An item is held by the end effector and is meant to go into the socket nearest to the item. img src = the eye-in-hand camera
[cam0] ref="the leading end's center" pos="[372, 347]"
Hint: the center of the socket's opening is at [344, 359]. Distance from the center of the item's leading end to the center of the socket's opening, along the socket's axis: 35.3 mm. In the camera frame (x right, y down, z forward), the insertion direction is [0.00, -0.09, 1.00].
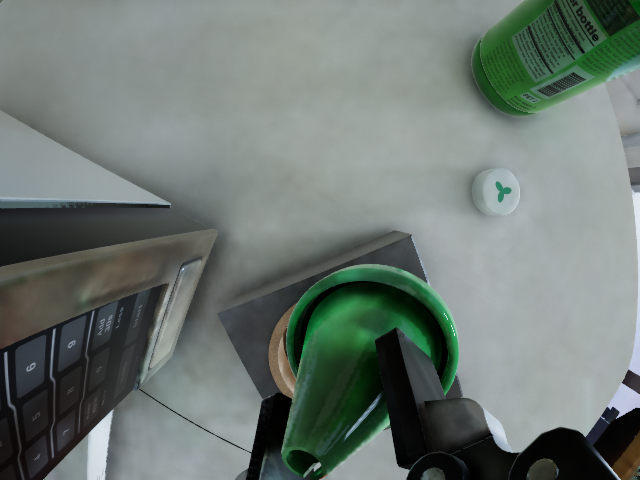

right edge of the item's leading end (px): [457, 333]

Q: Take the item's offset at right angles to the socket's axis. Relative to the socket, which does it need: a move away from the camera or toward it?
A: away
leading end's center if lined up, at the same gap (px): [349, 394]

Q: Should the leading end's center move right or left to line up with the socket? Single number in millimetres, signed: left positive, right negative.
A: +14.2

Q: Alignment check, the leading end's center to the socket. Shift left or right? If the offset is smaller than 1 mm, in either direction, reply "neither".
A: left
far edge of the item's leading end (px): [385, 415]
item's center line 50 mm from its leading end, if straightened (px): [399, 419]

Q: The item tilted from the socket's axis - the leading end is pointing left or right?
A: right

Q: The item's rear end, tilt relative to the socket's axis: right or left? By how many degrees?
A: left, 20.9 degrees
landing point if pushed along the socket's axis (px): [362, 319]
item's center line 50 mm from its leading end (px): [331, 418]
